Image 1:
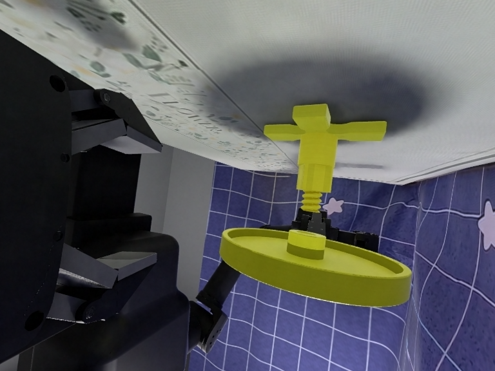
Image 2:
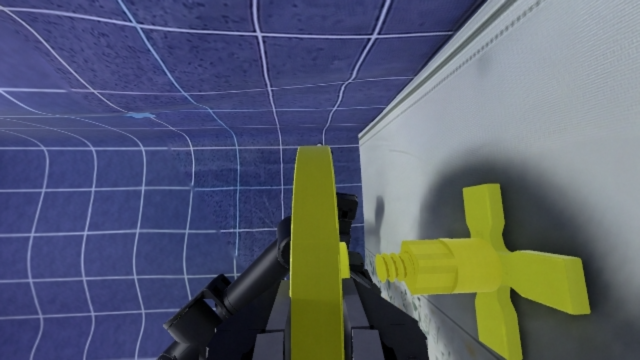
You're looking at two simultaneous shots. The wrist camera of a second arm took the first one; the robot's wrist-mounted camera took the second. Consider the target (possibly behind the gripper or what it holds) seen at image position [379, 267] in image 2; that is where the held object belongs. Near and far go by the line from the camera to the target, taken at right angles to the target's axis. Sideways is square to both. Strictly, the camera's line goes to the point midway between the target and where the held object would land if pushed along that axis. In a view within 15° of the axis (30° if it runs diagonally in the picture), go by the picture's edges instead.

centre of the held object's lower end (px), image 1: [307, 233]
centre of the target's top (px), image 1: [311, 211]
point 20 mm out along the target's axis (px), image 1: [309, 228]
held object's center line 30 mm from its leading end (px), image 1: [303, 259]
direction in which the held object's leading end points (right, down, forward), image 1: [0.15, -0.99, 0.07]
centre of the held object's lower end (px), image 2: [346, 269]
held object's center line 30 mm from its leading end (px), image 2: [308, 269]
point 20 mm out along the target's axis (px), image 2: [354, 268]
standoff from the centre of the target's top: 25.9 mm
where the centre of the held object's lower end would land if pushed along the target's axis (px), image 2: [378, 267]
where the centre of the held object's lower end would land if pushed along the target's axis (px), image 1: [309, 211]

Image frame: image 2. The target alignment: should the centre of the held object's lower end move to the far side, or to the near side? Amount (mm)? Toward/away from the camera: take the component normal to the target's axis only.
Can't tell exactly from this view: somewhere between 4.0 mm to the near side and 7.0 mm to the far side. I'd look again from closer, or from another side.

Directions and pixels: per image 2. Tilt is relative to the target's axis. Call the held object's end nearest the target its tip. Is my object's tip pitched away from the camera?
No.

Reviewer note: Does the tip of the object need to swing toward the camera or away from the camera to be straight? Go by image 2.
The tip needs to swing 3.5° away from the camera.
